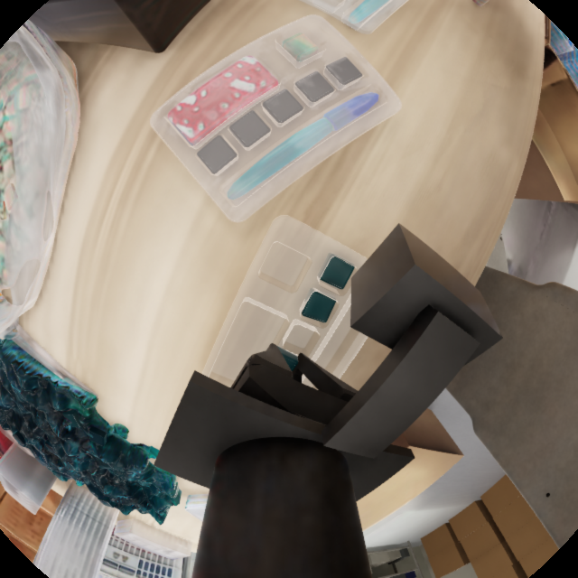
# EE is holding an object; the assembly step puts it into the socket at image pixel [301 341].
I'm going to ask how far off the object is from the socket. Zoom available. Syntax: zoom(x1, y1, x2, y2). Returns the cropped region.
zoom(200, 280, 340, 420)
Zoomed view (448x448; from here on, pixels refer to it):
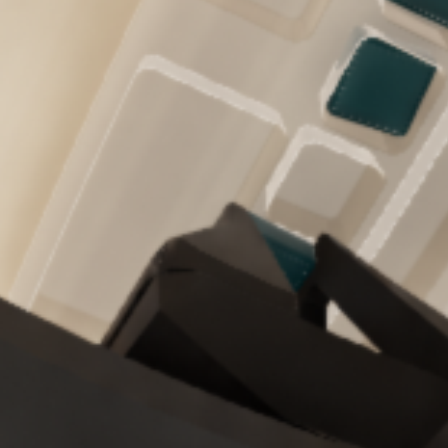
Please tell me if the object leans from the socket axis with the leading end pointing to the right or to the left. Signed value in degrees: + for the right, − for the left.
4.5
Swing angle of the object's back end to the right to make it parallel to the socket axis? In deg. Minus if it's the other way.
4.5
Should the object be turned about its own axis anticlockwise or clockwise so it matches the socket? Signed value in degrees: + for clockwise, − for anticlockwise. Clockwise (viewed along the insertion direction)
-3.2
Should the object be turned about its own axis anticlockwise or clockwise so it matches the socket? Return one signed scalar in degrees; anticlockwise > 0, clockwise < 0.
3.2
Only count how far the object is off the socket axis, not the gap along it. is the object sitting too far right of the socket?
no
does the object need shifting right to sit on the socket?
yes
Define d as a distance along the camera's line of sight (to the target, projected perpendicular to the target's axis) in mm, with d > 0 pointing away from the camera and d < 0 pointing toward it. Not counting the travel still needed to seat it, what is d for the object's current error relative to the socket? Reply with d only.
11
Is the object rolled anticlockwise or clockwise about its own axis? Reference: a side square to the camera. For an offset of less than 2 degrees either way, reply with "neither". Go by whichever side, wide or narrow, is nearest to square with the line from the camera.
clockwise
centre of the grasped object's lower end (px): (258, 255)
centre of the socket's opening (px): (325, 197)
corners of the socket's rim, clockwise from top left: (306, 137), (391, 174), (342, 252), (259, 218)
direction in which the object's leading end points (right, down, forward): [0.00, -0.29, 0.96]
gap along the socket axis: 4 mm
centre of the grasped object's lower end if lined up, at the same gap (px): (327, 204)
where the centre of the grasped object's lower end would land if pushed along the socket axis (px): (257, 247)
